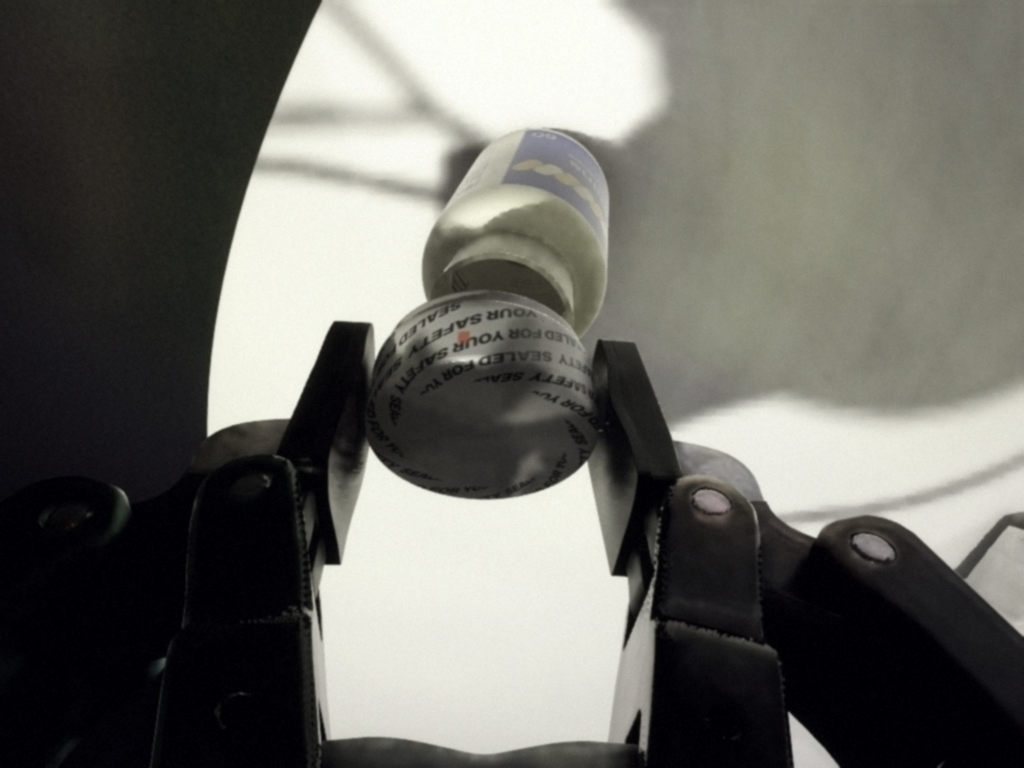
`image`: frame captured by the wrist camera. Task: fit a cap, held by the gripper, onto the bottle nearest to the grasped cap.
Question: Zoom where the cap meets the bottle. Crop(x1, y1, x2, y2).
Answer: crop(290, 120, 690, 520)
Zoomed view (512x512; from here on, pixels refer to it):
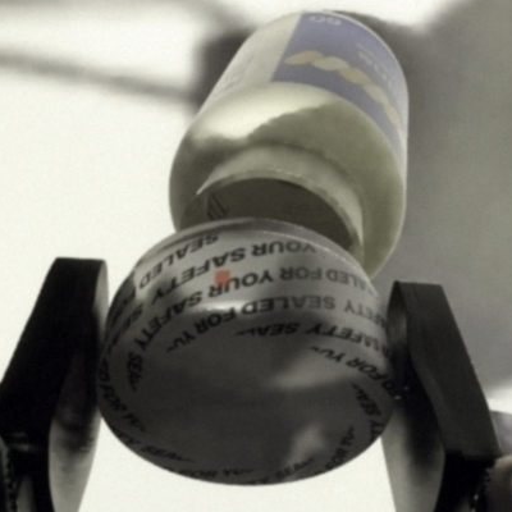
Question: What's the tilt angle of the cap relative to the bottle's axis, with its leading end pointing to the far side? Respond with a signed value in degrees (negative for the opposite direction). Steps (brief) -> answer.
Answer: Leading end at (249, 313)
10 mm back along its center line: (247, 366)
If it were straight, that would be at (237, 353)
The difference has a component of 11.6 px to the far side
At about 5.79 px/mm, that's 11.6 / 5.79 = 2.0 mm
Its tail end leans asin(2.0 / 10) = 12° that way, so its leading end points to the near side
So: -12
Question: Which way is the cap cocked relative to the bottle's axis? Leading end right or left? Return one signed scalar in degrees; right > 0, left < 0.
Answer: -11
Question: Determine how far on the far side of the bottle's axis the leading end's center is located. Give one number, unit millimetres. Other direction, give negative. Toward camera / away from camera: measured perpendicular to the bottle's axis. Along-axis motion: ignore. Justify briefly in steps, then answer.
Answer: Leading end at (249, 313), bottle at (268, 259)
Gap along the axis ≈ 23.7 mm
Pushed straight on, it lands at (271, 238)
Its miss has a component of 21.1 px to the near side
Scale that way ≈ 5.11 px/mm
Offset = 21.1 / 5.11 = 4.1 mm
So: -4.1
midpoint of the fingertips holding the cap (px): (249, 318)
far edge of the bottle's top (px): (245, 334)
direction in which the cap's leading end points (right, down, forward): [0.00, -0.75, 0.66]
